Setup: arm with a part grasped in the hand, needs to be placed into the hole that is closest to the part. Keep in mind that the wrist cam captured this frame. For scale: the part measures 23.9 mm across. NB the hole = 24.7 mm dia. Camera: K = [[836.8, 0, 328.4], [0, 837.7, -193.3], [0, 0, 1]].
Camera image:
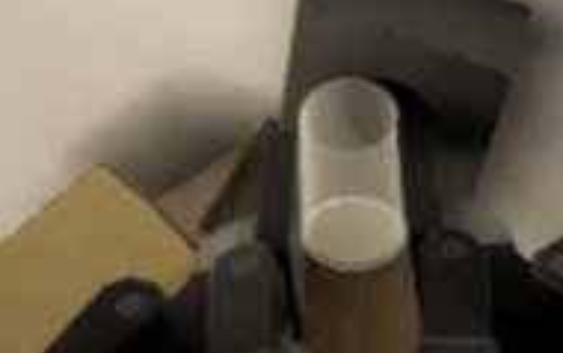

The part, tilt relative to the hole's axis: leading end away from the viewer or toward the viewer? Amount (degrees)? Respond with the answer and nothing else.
8° away

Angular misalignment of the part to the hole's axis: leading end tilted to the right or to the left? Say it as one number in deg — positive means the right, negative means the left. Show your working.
Leading end at (348, 116)
30 mm back along its center line: (353, 223)
If it were straight, that would be at (299, 217)
The difference has a component of 51.6 px to the right
At about 4.86 px/mm, that's 51.6 / 4.86 = 10.6 mm
Its tail end leans asin(10.6 / 30) = 21° that way, so its leading end points to the left
Answer: -21
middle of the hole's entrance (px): (389, 118)
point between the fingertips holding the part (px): (351, 162)
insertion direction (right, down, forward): [0.37, -0.40, 0.84]
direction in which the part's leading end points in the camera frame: [-0.01, -0.41, 0.91]
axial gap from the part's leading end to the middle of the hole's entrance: 4.8 mm
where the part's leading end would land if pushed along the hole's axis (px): (355, 102)
